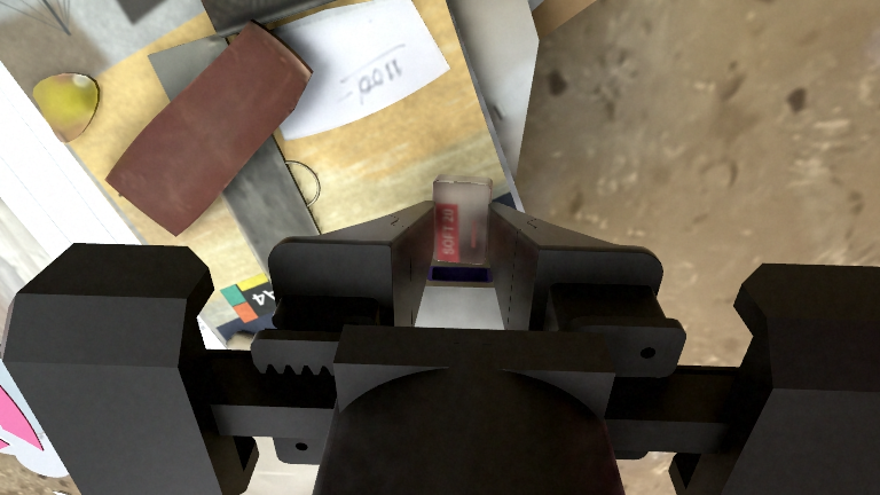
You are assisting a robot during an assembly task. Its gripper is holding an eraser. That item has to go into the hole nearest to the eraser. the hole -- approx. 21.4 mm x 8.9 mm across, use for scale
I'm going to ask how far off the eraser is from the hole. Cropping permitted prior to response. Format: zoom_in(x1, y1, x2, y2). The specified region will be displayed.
zoom_in(380, 140, 560, 320)
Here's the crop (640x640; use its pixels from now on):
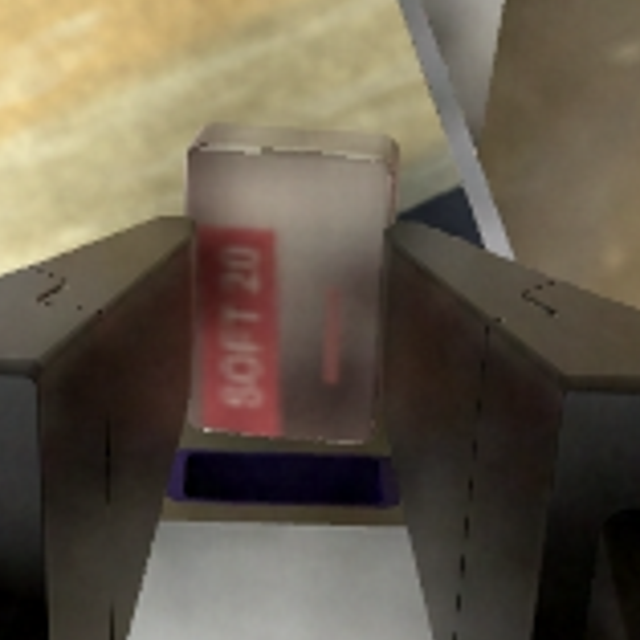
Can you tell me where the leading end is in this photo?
(283, 424)
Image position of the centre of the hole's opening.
(283, 478)
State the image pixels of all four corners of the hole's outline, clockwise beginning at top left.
(185, 452), (380, 458), (384, 504), (182, 498)
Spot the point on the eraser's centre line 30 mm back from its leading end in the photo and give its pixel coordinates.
(293, 154)
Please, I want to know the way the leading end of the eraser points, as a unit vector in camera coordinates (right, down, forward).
[-0.02, 0.90, 0.44]
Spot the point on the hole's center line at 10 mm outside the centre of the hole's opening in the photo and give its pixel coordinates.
(286, 399)
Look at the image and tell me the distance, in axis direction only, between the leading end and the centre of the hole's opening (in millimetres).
6.9 mm
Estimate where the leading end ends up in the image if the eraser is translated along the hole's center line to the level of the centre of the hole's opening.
(281, 478)
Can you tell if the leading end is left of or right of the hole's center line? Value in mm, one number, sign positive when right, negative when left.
-0.2
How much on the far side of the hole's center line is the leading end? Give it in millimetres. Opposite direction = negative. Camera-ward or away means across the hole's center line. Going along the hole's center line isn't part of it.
-0.1
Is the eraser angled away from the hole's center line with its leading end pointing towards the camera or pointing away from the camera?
Towards
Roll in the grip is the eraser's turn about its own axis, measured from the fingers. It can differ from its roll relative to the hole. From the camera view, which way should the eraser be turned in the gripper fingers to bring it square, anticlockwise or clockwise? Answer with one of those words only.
anticlockwise
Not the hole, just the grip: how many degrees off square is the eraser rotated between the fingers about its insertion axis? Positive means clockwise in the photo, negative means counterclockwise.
7.6°
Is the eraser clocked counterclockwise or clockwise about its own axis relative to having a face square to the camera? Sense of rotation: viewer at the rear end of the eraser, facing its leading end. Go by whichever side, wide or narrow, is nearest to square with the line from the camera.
Clockwise
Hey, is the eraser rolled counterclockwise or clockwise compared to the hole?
Clockwise
